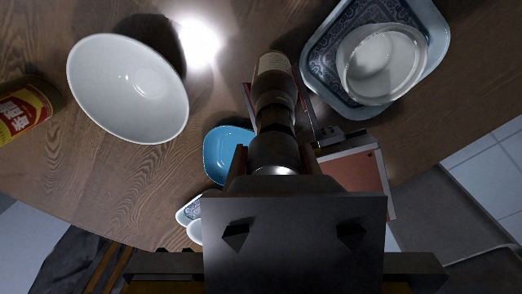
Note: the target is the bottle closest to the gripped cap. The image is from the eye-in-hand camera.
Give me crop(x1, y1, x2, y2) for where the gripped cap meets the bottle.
crop(200, 100, 300, 200)
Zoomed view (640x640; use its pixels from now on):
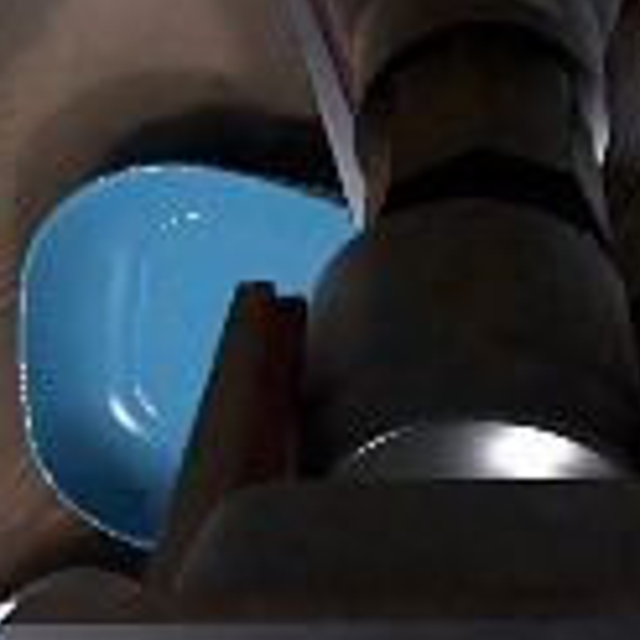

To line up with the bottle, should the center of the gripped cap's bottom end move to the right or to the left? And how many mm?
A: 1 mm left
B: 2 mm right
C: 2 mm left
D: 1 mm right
B

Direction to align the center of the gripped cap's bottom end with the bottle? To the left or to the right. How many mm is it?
right, 2 mm

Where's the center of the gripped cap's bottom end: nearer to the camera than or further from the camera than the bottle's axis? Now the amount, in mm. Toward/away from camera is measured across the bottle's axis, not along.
further, 2 mm

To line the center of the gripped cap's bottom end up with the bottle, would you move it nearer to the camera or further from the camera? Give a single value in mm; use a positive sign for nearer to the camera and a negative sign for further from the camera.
+2

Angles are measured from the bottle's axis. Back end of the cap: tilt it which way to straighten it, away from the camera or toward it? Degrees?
Toward the camera, 3°

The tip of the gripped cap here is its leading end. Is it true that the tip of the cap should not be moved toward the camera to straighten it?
Yes

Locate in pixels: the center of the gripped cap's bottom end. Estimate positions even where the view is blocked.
(466, 330)

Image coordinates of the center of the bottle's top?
(485, 255)

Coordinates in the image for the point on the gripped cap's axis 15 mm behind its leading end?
(471, 439)

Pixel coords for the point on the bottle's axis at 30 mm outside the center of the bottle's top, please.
(495, 455)

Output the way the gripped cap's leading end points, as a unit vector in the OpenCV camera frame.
[0.01, -0.63, 0.78]

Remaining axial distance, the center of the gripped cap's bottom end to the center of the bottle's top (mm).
10 mm

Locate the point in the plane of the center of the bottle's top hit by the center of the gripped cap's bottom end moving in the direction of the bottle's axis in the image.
(464, 271)

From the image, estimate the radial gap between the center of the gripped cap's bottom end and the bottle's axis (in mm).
3 mm

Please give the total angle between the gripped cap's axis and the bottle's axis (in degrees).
3°
